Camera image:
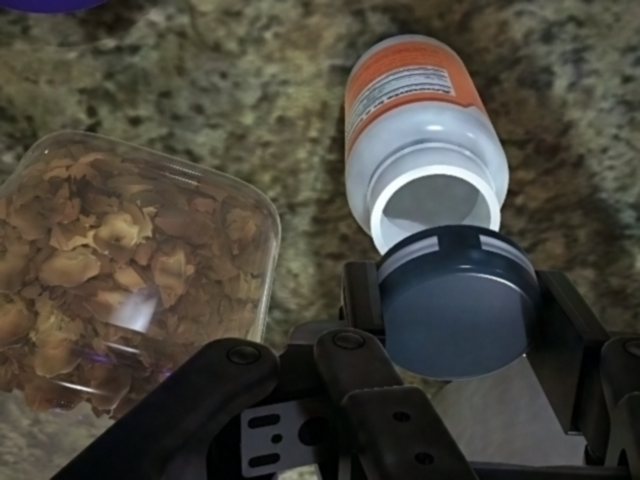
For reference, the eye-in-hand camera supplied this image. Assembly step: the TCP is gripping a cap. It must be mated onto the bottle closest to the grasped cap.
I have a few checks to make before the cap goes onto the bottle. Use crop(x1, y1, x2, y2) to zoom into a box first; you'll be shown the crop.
crop(300, 130, 600, 430)
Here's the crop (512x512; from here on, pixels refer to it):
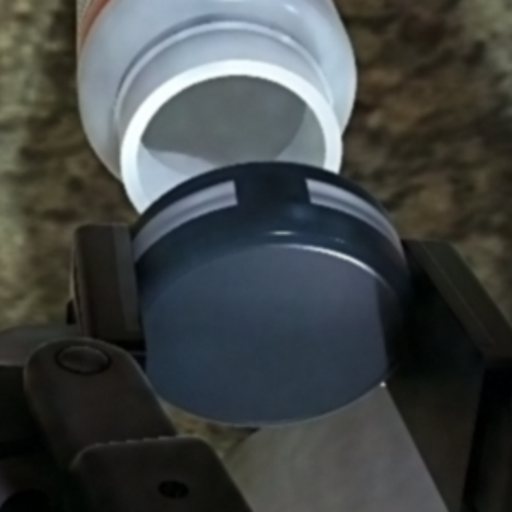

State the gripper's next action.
Swing the cap's rear end 3 degrees right and 9 degrees toward the camera, pivoting on its leading end. Move the cap 2.5 mm away from the camera. Then slide it straight on.

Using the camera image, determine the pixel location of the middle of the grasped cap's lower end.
(257, 265)

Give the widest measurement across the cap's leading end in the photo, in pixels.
281 px

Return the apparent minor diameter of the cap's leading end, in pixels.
196 px

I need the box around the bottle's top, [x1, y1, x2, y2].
[120, 60, 342, 249]

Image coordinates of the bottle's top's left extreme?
(122, 182)

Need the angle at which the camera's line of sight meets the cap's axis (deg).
45 degrees

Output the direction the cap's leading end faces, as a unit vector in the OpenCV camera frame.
[0.03, -0.66, 0.75]

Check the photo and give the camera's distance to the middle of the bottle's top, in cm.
20.3 cm

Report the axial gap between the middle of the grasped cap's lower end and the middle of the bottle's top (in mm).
33.9 mm

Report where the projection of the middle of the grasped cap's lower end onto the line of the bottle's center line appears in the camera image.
(256, 280)

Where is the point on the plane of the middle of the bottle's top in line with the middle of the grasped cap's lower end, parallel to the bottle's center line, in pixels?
(230, 145)
